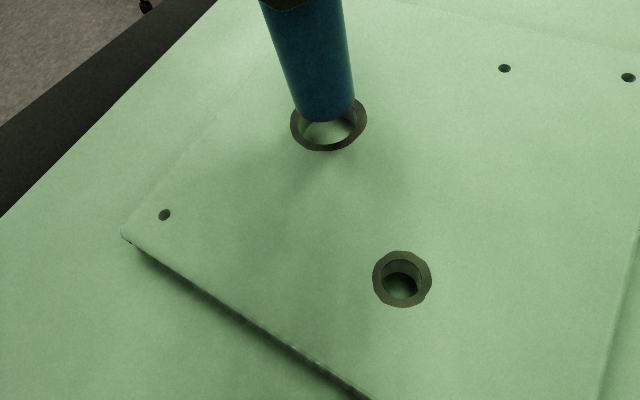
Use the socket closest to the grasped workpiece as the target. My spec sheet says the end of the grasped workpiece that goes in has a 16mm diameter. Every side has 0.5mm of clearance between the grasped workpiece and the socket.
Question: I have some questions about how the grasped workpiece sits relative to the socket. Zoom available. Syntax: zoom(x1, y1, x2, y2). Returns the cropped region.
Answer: zoom(190, 0, 420, 230)
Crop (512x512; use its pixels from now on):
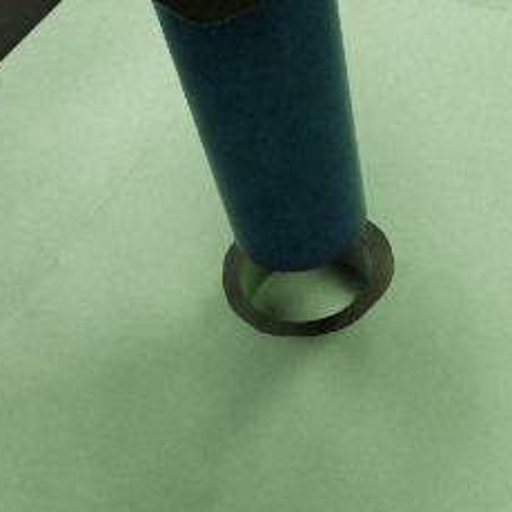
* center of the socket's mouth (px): [304, 267]
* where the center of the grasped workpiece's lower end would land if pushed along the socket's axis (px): [309, 268]
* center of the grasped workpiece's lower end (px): [300, 222]
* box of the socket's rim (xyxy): [239, 217, 372, 321]
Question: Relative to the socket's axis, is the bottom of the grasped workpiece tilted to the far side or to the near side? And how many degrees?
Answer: near side, 1°
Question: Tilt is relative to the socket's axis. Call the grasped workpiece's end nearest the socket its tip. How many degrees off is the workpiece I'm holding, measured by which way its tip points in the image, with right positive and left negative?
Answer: 2°
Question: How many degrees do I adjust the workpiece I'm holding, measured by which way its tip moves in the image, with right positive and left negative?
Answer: -2°
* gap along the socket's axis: 8.3 mm
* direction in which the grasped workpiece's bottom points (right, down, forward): [0.18, 0.47, 0.86]
